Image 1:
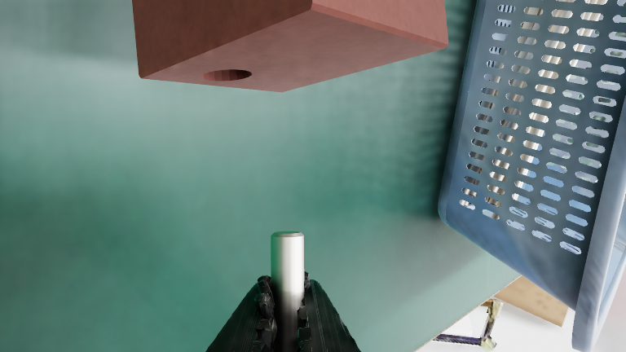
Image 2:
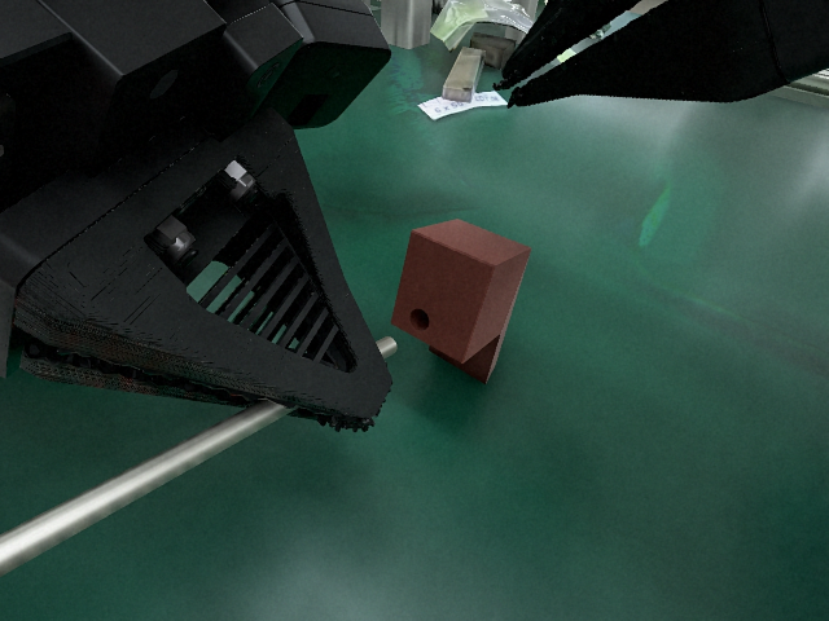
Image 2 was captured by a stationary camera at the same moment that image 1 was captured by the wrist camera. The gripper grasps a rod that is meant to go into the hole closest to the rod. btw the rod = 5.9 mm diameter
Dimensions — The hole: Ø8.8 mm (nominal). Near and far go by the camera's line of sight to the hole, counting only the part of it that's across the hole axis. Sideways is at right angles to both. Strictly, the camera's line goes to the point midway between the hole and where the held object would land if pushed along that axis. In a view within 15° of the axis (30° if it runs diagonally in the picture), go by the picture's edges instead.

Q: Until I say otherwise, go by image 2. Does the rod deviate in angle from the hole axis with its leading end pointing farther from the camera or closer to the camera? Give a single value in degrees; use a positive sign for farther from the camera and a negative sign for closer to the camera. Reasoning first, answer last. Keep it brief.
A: Leading end at (391, 344)
50 mm back along its center line: (252, 419)
If it were straight, that would be at (261, 418)
The difference has a component of 9.5 px farther from the camera
At about 2.24 px/mm, that's 9.5 / 2.24 = 4.2 mm
Its back end leans asin(4.2 / 50) = 5° that way, so its leading end points closer to the camera
Answer: -5
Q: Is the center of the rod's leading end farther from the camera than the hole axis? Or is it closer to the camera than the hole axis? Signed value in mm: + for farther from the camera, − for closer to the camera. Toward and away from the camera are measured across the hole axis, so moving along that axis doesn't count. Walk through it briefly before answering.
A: Image 2: leading end at (391, 344), hole at (419, 319)
Image 1: leading end at (287, 232), hole at (226, 75)
Let g be the gap along the axis, d the offset away from image 2's camera, and s the offset downward in image 2
s ≈ 2.7 mm
In image 2 it looks 11.6 mm out along the axis: 0.62 g + 0.79 d - 0.01 s = 11.6
In image 1 it looks 28.4 mm out along the axis: 0.98 g + 0.04 d + 0.22 s = 28.4
Solving: g = 28.7 mm, d = -7.8 mm
Answer: -7.8
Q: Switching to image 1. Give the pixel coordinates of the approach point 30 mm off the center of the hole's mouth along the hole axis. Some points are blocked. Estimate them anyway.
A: (242, 244)
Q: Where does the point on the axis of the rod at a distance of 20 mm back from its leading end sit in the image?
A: (288, 343)
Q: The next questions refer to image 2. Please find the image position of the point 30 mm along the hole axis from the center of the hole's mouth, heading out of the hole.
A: (369, 346)
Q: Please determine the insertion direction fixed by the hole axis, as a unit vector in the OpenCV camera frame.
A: [0.55, -0.28, 0.79]
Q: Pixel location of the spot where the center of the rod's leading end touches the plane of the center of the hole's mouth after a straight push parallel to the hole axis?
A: (437, 318)
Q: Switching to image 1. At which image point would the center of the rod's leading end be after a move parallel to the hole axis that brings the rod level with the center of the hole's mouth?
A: (272, 74)
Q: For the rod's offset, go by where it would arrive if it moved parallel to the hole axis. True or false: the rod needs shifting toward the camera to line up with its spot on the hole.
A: True
